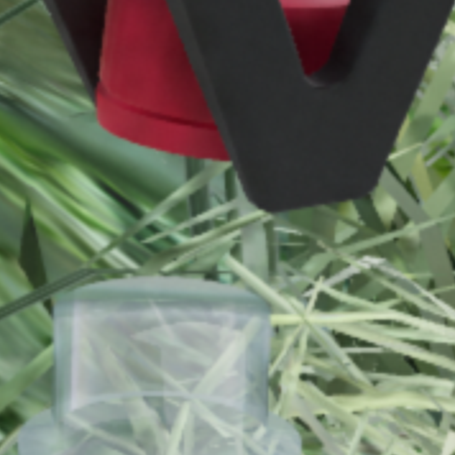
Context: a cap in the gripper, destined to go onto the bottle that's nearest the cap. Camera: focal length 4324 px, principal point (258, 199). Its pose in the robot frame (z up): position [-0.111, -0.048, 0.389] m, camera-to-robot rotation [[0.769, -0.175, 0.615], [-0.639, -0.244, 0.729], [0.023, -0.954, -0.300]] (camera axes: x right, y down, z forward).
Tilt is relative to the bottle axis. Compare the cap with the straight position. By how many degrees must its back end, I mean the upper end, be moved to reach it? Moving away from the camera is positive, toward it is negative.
-3°
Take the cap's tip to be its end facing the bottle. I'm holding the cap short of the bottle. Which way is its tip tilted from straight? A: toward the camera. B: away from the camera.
A
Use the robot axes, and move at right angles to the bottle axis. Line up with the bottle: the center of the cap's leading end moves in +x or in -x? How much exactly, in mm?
-x, 9.4 mm
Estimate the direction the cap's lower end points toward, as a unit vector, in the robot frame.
[-0.09, 0.01, -1.00]
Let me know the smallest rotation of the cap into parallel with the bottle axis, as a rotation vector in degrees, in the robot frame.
[0, -5, 0]
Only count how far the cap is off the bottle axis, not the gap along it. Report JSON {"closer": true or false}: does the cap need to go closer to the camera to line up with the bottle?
{"closer": true}
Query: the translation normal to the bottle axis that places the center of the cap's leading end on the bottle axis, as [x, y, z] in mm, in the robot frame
[-9.4, 1.0, 0.0]
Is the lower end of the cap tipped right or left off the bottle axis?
Left
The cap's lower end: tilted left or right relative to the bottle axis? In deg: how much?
Left, 4°
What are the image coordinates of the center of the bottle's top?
(161, 310)
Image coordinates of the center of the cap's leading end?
(234, 129)
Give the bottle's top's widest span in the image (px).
217 px
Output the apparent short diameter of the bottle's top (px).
71 px
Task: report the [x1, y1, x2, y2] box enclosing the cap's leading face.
[95, 95, 371, 165]
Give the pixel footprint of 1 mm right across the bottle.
8.7
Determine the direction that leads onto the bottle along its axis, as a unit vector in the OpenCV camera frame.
[-0.02, 0.95, 0.30]
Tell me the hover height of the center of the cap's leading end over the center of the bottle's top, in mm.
20.4 mm
